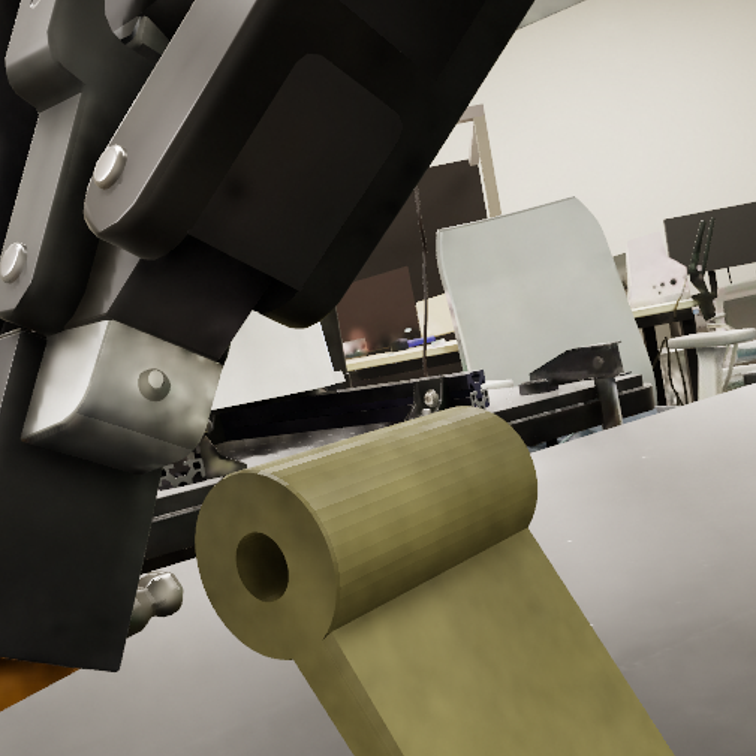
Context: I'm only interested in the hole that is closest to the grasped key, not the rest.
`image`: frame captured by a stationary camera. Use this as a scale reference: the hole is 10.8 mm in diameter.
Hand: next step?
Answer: Tilt the grasped key's rear end 4.4° toward the top of the picture and 5.7° to the near side, pivoting on its leading end. Shift the grasped key 2 mm toward the bottom of the picture. Then guide it straight in.
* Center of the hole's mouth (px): [261, 567]
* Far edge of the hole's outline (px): [239, 576]
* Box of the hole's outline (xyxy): [235, 532, 288, 602]
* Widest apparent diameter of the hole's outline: 73 px
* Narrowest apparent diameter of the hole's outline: 49 px
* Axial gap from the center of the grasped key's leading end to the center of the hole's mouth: 16 mm
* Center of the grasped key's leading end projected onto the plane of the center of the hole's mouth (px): [256, 554]
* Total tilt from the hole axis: 7.2°
